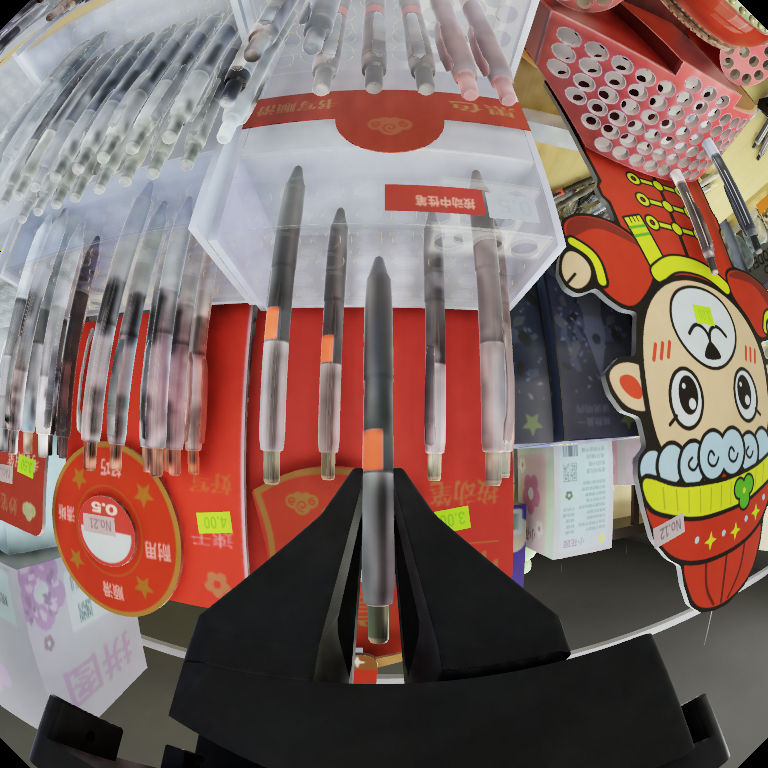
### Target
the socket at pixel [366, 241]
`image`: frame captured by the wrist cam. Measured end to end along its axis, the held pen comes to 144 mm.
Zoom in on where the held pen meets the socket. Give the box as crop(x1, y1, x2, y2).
crop(290, 210, 420, 340)
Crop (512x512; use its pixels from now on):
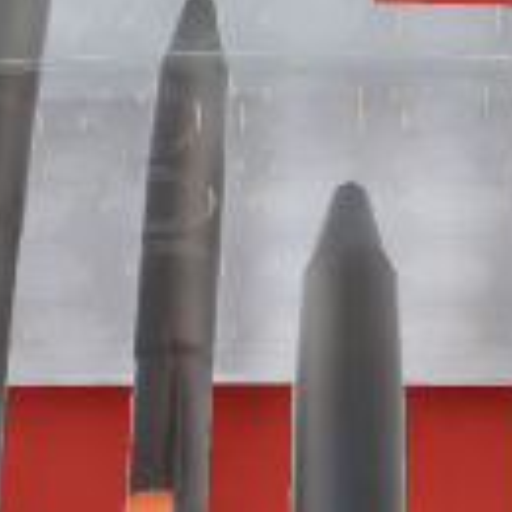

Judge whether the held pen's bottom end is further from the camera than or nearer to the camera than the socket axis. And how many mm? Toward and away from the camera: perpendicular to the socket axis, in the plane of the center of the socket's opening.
Further, 6.9 mm

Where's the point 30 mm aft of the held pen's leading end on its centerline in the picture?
(348, 411)

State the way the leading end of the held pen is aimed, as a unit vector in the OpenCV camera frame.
[0.00, -0.91, 0.40]

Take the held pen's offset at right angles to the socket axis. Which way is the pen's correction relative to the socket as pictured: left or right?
Left

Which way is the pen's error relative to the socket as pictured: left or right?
Right

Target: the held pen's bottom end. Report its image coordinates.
(350, 188)

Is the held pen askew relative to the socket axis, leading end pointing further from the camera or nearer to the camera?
Further

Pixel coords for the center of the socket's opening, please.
(301, 123)

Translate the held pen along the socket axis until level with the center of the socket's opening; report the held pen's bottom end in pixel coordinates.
(350, 159)
